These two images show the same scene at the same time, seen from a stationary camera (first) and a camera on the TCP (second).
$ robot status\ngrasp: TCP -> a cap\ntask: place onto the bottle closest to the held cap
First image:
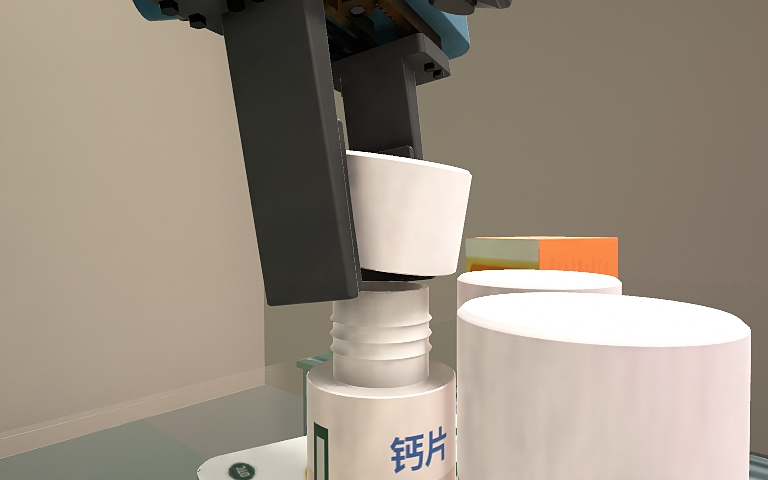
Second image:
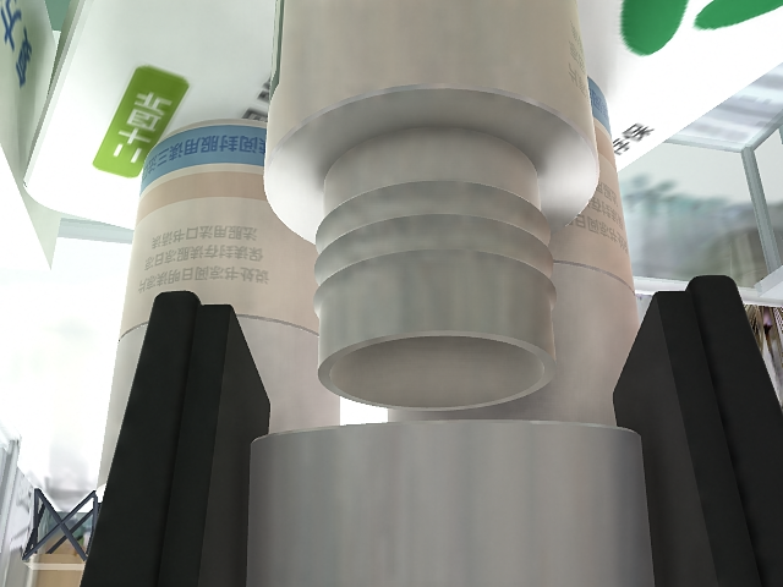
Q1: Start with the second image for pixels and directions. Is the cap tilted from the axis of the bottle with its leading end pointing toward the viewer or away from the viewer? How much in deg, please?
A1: 10 deg toward

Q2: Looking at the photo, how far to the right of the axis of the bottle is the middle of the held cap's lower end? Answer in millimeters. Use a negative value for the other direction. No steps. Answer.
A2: 0.4
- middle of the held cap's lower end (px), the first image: (381, 259)
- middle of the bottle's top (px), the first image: (380, 285)
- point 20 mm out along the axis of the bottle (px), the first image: (380, 212)
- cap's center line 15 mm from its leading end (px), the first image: (390, 204)
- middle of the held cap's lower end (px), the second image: (443, 441)
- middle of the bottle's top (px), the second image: (436, 376)
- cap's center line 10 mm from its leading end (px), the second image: (445, 539)
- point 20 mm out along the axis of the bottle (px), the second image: (443, 566)
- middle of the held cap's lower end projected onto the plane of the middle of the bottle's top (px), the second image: (440, 376)
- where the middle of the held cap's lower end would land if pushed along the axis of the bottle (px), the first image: (382, 285)
